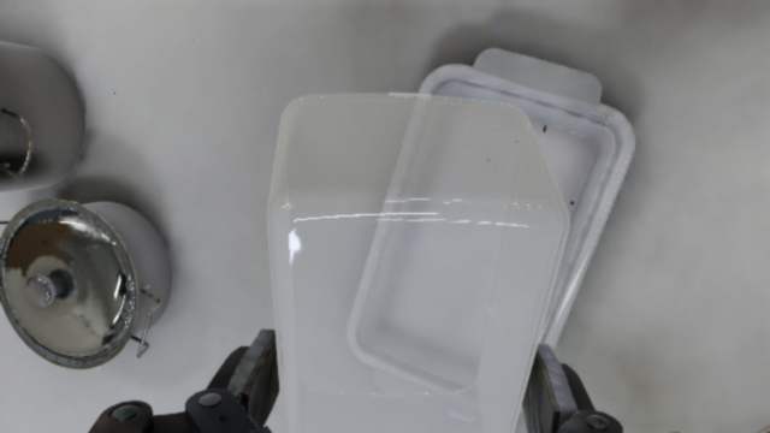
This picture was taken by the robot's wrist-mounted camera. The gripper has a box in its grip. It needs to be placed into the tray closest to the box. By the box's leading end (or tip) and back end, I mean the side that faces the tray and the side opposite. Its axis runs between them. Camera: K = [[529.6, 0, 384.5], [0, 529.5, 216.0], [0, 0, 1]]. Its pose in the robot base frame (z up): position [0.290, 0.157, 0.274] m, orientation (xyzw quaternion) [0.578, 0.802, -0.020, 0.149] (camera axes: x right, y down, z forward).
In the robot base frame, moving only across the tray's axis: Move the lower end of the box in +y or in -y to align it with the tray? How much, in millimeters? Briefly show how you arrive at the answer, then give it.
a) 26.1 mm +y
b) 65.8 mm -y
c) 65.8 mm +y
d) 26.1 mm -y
Move right ≈ 27.8 mm, along [-0.30, 0.95, 0.00]
Move down in the image ≈ -1.0 mm, along [0.95, 0.30, 0.00]
y: 27.8 × 0.95 + -1.0 × 0.3 = 26.1 mm
Answer: a
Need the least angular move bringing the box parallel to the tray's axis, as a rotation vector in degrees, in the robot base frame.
[22, -17, 0]
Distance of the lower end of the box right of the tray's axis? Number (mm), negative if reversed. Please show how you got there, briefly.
Leading end at (395, 270), tray at (476, 248)
Gap along the axis ≈ 48.6 mm
Pushed straight in, it lands at (419, 247)
Its miss has a component of 57.0 px left
Scale that way ≈ 2.05 px/mm
Offset = 57.0 / 2.05 = 27.8 mm
Answer: -27.8
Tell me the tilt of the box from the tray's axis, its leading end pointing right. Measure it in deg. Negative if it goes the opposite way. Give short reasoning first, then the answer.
Leading end at (395, 270)
50 mm back along its center line: (402, 363)
If it were straight, that would be at (357, 307)
The difference has a component of 40.3 px right
At about 3.02 px/mm, that's 40.3 / 3.02 = 13.3 mm
Its back end leans asin(13.3 / 50) = 15° that way, so its leading end points left
Answer: -15
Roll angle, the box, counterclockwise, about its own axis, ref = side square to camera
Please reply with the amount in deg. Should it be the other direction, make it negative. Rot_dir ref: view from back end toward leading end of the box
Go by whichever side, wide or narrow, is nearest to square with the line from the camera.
-7
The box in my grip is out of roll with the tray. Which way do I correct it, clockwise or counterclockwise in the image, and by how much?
Clockwise, by 12°.
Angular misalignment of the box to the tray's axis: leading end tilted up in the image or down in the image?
Up
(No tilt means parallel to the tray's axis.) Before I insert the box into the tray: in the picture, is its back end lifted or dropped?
Dropped
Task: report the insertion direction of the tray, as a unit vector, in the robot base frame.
[0.00, 0.00, -1.00]
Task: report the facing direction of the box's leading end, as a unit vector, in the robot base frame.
[-0.29, -0.37, -0.88]
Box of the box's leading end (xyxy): [278, 86, 537, 396]
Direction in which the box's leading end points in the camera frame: [-0.03, -0.52, 0.86]
